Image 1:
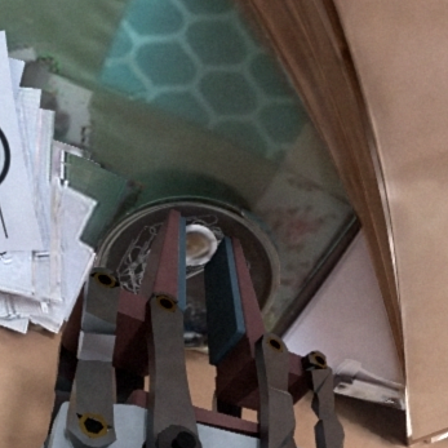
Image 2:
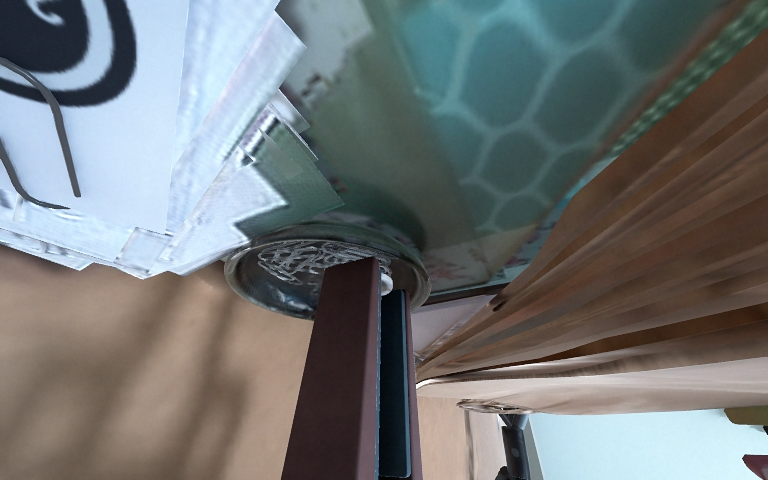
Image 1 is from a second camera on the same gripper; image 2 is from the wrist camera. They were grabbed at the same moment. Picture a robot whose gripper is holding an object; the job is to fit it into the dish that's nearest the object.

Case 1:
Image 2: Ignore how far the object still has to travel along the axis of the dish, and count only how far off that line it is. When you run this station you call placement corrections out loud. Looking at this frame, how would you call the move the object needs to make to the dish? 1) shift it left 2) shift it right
1
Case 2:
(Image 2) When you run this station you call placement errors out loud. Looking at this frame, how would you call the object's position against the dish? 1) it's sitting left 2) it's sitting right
2
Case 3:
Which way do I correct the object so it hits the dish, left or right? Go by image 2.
left
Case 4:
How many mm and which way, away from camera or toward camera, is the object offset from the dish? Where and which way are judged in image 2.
20.4 mm toward the camera.
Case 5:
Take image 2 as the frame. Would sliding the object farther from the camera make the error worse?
No
